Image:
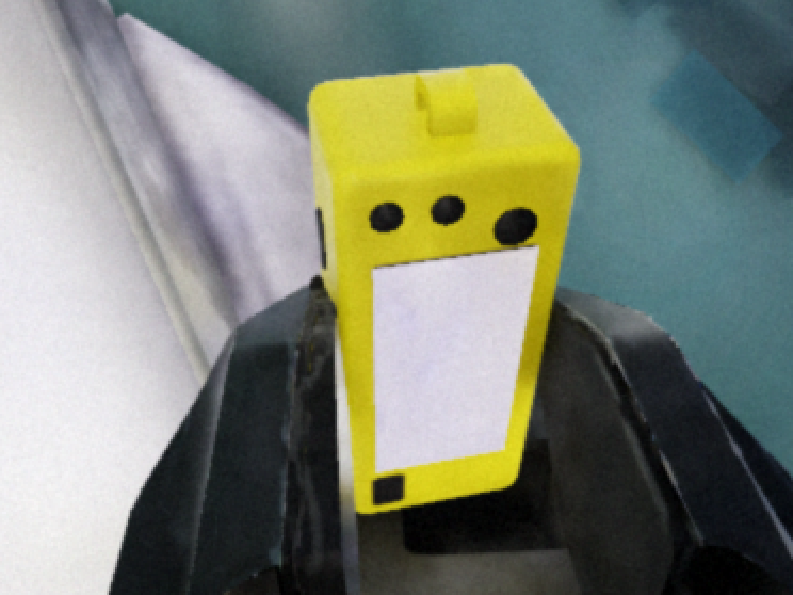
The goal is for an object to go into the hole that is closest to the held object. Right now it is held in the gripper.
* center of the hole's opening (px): (485, 491)
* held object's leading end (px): (420, 451)
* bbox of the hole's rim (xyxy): [395, 435, 589, 556]
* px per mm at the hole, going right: 6.1
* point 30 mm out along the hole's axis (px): (501, 352)
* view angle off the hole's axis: 40 deg
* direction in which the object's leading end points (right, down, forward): [0.00, 0.73, 0.68]
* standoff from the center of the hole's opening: 8.4 mm
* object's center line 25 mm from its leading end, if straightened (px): (425, 329)
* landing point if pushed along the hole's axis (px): (419, 486)
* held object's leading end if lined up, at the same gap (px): (489, 456)
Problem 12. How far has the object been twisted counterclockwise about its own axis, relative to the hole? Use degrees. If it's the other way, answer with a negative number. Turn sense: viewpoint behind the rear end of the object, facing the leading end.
+9
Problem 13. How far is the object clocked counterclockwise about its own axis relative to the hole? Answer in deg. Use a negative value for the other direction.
+9
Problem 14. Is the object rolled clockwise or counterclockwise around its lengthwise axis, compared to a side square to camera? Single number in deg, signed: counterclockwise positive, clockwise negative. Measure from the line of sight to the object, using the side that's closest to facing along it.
+16
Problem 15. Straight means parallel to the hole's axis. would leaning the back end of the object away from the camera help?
yes
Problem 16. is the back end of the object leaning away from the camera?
no
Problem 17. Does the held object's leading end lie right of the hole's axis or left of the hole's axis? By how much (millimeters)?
11.0 mm left
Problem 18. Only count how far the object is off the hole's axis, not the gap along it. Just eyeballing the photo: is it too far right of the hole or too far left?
It's too far left.
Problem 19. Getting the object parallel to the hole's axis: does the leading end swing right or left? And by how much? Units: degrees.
1 deg right
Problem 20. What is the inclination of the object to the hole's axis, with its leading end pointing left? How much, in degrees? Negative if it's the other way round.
+1
